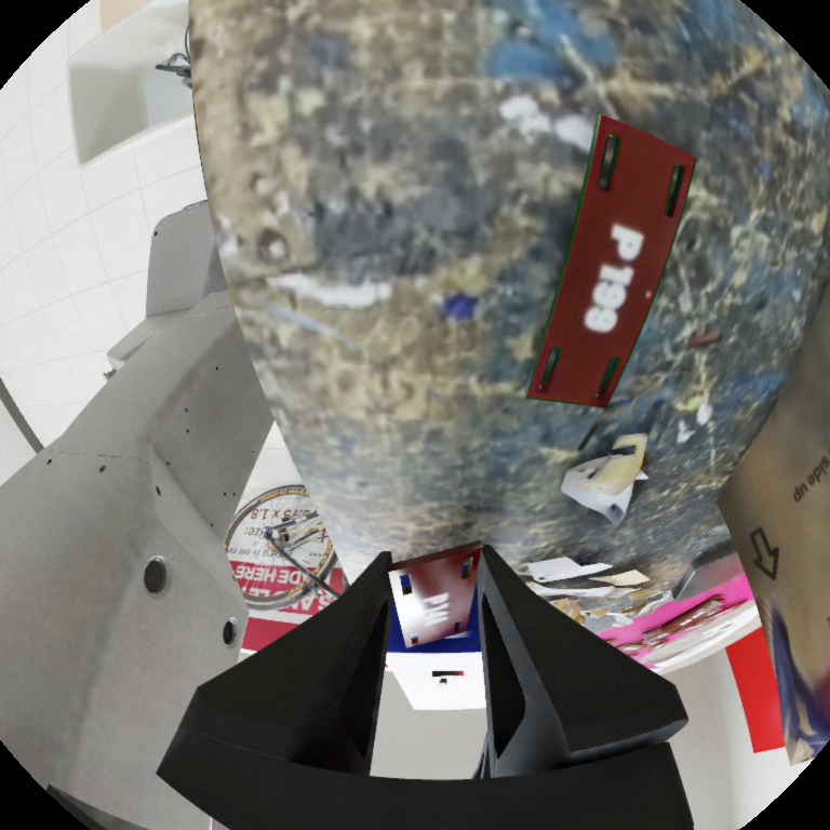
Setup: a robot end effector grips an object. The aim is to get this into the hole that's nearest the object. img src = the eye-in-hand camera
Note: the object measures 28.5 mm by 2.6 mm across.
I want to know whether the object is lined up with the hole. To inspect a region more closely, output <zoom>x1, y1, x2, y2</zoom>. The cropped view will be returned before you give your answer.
<zoom>350, 520, 500, 670</zoom>
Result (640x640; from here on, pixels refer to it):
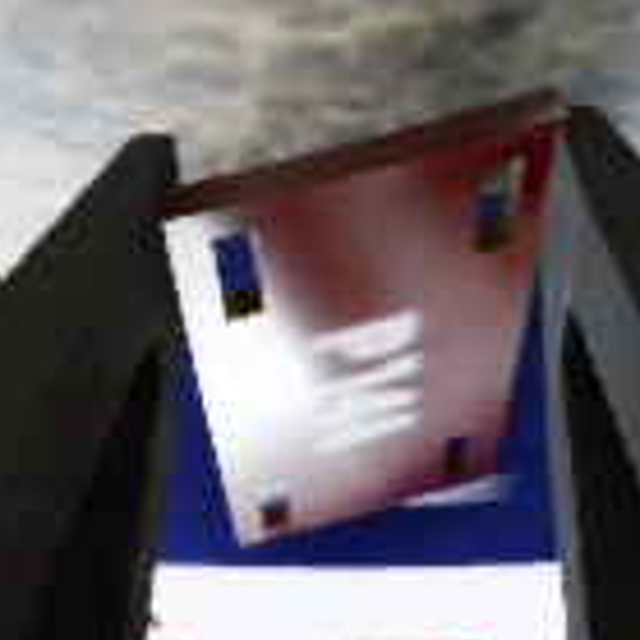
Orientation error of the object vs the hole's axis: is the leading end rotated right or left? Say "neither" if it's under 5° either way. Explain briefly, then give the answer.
Leading end at (363, 503)
50 mm back along its center line: (364, 330)
If it were straight, that would be at (371, 355)
The difference has a component of 5.6 px left
At about 12.16 px/mm, that's 5.6 / 12.16 = 0.5 mm
Its tail end leans asin(0.5 / 50) = 1° that way, so its leading end points right
So: neither
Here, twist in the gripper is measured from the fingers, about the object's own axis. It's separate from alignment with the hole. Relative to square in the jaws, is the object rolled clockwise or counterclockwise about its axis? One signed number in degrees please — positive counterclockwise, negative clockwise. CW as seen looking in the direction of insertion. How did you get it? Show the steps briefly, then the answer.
Across its leading end, its midline runs from (236, 535) to (486, 466)
Square in the fingers, that would run from (233, 500) to (493, 501)
So it's rolled about 18° counterclockwise
So: 18
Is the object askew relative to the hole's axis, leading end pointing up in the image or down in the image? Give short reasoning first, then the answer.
Leading end at (363, 503)
50 mm back along its center line: (364, 330)
If it were straight, that would be at (371, 355)
The difference has a component of 25.4 px up in the image
At about 10.91 px/mm, that's 25.4 / 10.91 = 2.3 mm
Its tail end leans asin(2.3 / 50) = 3° that way, so its leading end points down in the image
So: down
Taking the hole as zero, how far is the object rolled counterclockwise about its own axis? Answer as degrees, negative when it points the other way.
17
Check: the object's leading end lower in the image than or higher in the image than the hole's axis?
lower
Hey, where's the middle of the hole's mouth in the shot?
(387, 490)
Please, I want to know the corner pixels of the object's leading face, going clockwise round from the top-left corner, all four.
(233, 525), (482, 456), (490, 476), (239, 546)
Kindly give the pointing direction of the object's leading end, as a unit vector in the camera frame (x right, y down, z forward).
[0.04, 0.79, 0.61]
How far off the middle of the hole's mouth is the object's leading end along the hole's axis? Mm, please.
2.6 mm
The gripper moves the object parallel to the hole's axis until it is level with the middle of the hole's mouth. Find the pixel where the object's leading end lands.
(362, 508)
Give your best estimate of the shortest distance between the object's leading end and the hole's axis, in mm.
3.5
